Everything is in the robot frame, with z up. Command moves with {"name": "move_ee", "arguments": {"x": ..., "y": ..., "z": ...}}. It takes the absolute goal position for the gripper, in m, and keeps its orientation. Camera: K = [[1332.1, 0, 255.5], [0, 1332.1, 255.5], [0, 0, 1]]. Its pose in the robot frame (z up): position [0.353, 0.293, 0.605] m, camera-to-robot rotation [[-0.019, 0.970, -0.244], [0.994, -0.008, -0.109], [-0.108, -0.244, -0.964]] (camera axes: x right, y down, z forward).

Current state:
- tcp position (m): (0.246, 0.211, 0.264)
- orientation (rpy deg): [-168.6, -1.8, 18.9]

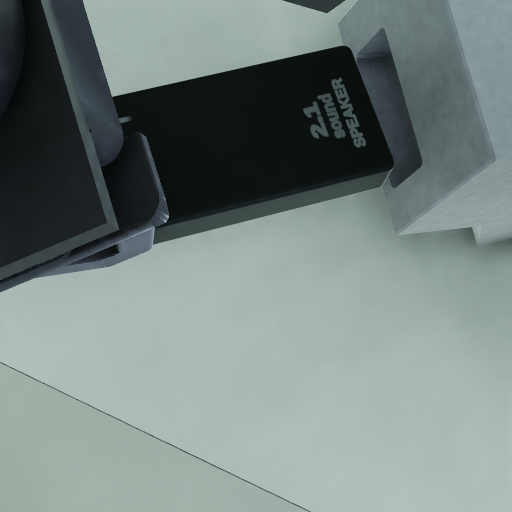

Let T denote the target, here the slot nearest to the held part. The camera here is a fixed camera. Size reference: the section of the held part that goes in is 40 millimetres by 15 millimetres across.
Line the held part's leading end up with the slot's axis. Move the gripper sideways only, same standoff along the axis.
{"name": "move_ee", "arguments": {"x": 0.243, "y": 0.208, "z": 0.260}}

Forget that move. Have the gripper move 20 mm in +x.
{"name": "move_ee", "arguments": {"x": 0.266, "y": 0.211, "z": 0.264}}
